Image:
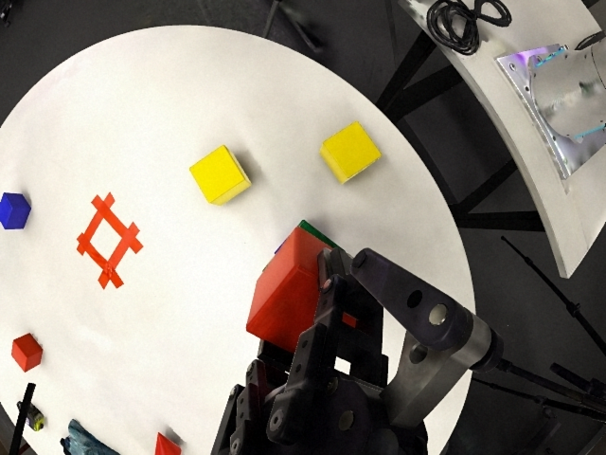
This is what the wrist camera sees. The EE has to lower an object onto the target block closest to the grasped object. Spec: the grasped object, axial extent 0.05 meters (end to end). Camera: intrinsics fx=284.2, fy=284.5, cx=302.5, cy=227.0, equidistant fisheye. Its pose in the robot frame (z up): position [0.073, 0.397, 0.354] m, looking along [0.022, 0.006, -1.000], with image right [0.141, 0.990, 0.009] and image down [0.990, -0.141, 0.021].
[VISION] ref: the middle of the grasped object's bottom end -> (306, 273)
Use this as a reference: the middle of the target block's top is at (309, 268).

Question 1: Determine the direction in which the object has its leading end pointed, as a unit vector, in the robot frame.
[-0.34, 0.05, -0.94]
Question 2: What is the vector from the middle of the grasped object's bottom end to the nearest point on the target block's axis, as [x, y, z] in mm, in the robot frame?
[0.3, 2.0, 0.0]
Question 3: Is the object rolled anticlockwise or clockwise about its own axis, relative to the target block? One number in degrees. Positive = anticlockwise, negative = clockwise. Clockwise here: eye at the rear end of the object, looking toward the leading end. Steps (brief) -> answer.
Across its leading end, its midline runs from (274, 254) to (336, 290)
Matched to the target block, that would run from (277, 251) to (334, 293)
So it's rolled about 6° anticlockwise
=> 6
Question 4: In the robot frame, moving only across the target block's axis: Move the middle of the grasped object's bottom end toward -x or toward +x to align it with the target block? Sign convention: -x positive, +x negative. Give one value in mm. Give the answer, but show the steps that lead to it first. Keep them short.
Move to the right ≈ 2.0 mm, along [0.14, 0.99, 0.00]
Move toward the bottom of the picture ≈ 0.0 mm, along [0.99, -0.14, 0.00]
x: 2.0 × 0.14 + 0.0 × 0.99 = 0.3 mm
=> -0.3
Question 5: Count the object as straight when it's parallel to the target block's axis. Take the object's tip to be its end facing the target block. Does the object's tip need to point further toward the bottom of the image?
Yes
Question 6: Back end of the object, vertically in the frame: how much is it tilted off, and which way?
20°, down
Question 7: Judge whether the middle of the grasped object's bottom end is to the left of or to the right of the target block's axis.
left
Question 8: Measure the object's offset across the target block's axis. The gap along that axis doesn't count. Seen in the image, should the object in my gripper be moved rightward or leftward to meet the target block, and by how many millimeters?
Rightward, 2.0 mm
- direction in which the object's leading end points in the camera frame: [-0.01, -0.37, 0.93]
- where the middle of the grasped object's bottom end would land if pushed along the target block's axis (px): (306, 268)
